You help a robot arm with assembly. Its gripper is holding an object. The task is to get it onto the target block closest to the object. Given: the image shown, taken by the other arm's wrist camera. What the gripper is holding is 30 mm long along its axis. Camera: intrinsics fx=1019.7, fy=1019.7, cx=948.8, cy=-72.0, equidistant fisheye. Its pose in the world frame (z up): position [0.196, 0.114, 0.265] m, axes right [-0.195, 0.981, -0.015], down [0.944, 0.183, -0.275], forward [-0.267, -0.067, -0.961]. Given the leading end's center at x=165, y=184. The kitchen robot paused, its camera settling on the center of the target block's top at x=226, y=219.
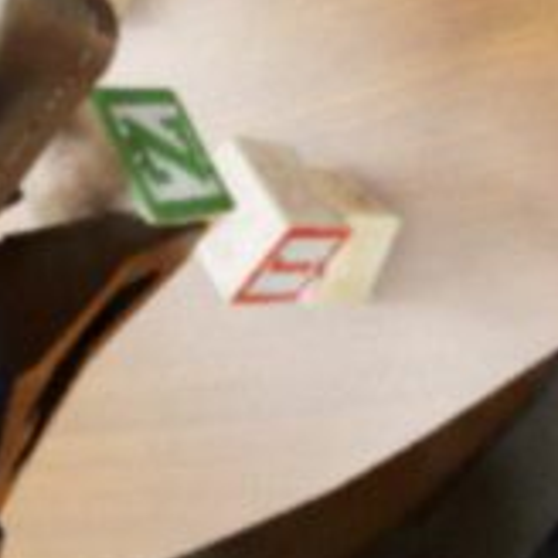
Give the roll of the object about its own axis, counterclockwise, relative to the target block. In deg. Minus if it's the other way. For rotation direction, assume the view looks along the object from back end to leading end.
-9
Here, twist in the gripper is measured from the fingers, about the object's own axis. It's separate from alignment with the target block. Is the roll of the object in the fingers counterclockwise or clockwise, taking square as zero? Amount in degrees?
clockwise, 9°
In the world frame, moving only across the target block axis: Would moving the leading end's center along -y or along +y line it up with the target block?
-y
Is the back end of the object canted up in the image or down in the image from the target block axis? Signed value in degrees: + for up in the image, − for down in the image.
-7
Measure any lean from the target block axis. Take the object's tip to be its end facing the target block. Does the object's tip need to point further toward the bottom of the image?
Yes
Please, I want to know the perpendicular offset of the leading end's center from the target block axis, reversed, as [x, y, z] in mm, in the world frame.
[8.5, -6.3, 0.0]
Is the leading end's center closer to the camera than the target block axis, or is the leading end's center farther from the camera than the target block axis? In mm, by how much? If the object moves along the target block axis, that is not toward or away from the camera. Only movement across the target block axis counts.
closer, 8 mm
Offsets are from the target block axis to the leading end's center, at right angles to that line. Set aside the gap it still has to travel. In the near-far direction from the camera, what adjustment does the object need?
Move it farther from the camera.
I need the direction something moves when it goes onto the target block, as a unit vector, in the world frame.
[0.00, 0.00, -1.00]
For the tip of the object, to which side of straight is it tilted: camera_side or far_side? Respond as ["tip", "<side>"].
["tip", "far_side"]
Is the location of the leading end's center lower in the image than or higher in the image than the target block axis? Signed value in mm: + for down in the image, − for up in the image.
-7
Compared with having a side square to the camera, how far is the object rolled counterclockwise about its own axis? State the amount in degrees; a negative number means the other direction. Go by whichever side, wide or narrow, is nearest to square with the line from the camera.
27
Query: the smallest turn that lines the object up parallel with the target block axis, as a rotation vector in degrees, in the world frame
[7, -6, 0]
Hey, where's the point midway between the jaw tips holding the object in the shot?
x=149, y=176
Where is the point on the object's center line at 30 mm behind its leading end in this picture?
x=78, y=193
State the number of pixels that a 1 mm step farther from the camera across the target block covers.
2.9
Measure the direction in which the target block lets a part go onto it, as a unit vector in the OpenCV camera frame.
[0.01, 0.27, 0.96]
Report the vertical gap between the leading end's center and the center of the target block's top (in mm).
32 mm
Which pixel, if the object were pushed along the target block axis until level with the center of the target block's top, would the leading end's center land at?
x=250, y=193
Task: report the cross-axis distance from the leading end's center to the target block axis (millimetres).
11 mm
